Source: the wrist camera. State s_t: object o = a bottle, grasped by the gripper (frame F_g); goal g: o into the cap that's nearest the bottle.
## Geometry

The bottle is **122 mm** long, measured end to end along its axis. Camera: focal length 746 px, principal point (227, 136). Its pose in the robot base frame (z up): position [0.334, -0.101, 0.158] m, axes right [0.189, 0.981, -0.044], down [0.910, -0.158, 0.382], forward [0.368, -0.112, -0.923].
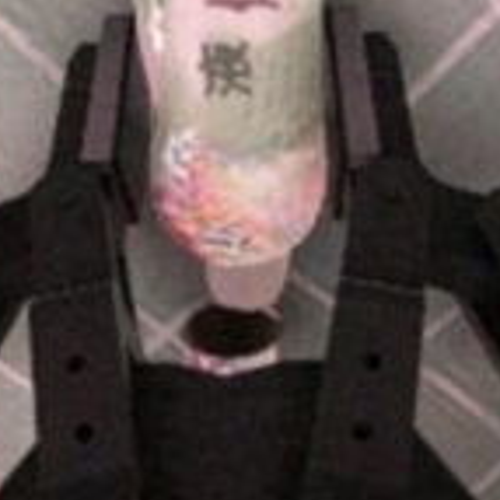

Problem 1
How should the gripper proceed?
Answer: Swing the bottle's tail end 4 degrees to the right and 4 degrees further from the camera, pivoting on its leading end. Move the bottle 0.42 cm to the left and 0.29 cm nearer to the camera. Then slide it straight in.
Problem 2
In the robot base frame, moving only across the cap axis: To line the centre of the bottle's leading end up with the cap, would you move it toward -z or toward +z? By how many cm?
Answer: +z, 0.31 cm
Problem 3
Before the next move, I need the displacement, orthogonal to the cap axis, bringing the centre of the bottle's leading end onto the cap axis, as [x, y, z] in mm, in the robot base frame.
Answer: [-0.6, -4.1, 3.1]
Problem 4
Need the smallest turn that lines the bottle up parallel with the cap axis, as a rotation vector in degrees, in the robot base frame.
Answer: [-1, -4, -4]
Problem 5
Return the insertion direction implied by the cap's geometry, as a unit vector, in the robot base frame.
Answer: [0.99, -0.17, -0.01]
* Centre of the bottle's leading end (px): (249, 284)
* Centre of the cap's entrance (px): (231, 328)
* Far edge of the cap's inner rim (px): (231, 303)
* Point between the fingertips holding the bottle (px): (232, 61)
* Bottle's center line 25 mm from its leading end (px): (240, 188)
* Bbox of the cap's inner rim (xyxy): [189, 303, 274, 357]
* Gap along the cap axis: 0.98 cm
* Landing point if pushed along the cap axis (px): (250, 320)
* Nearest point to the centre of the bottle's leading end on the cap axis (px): (230, 292)
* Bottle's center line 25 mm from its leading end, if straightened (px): (248, 184)
